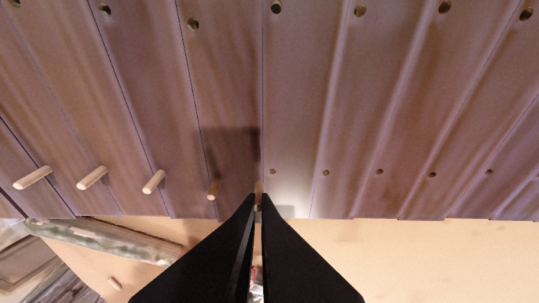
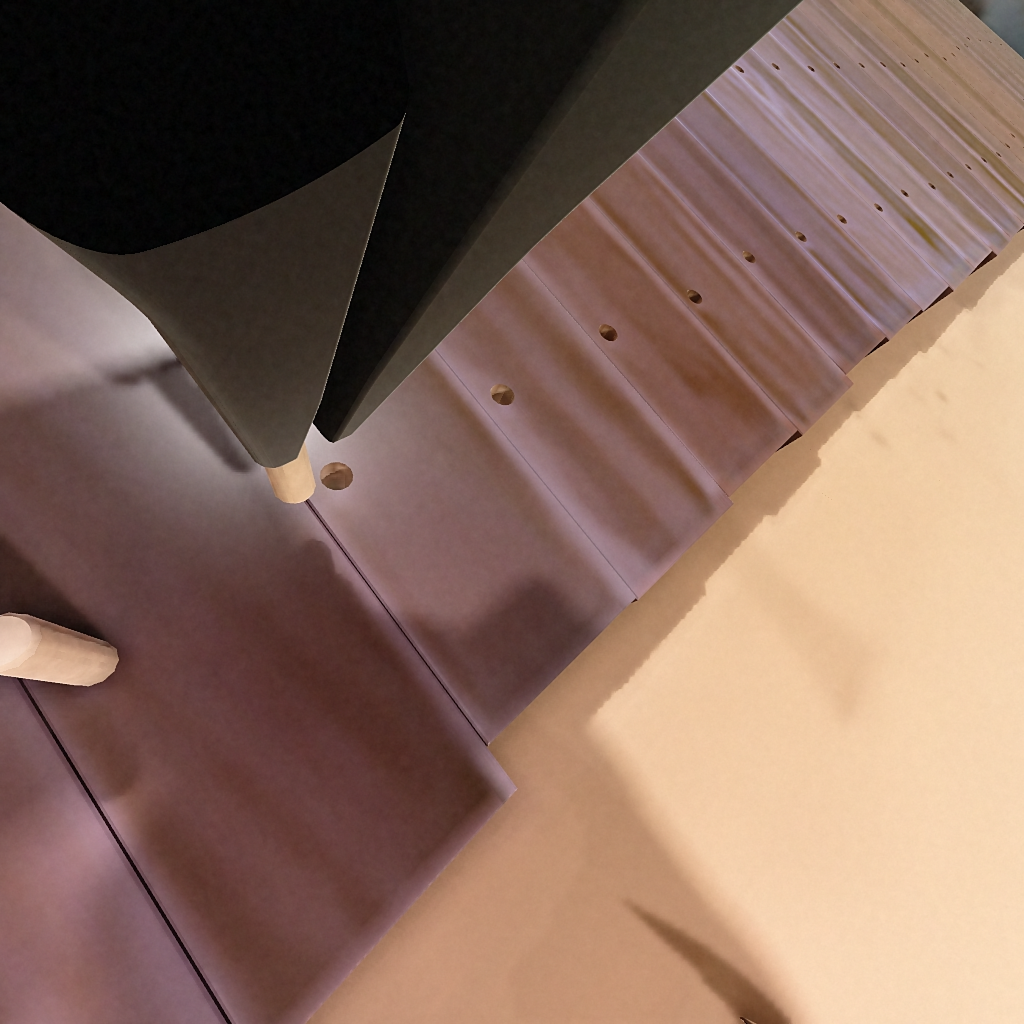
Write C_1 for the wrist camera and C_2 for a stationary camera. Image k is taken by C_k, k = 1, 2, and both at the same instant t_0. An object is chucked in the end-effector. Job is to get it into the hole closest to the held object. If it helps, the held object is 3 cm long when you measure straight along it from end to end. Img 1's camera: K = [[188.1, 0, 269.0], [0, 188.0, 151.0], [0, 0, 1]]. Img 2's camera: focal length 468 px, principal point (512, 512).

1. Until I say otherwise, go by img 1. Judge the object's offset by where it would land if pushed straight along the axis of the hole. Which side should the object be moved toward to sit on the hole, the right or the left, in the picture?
right
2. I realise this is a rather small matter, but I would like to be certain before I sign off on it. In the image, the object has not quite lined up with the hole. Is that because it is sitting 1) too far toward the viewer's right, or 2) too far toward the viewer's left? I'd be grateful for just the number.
2
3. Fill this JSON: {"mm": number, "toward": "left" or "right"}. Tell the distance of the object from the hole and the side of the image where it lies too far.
{"mm": 9, "toward": "left"}
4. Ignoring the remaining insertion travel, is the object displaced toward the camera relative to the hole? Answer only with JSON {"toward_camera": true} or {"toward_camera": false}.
{"toward_camera": false}
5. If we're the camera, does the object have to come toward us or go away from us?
toward us
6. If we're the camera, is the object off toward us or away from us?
away from us
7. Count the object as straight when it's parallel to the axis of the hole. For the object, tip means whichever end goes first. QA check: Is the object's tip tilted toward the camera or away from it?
The tip is tilted 15° away from the camera.
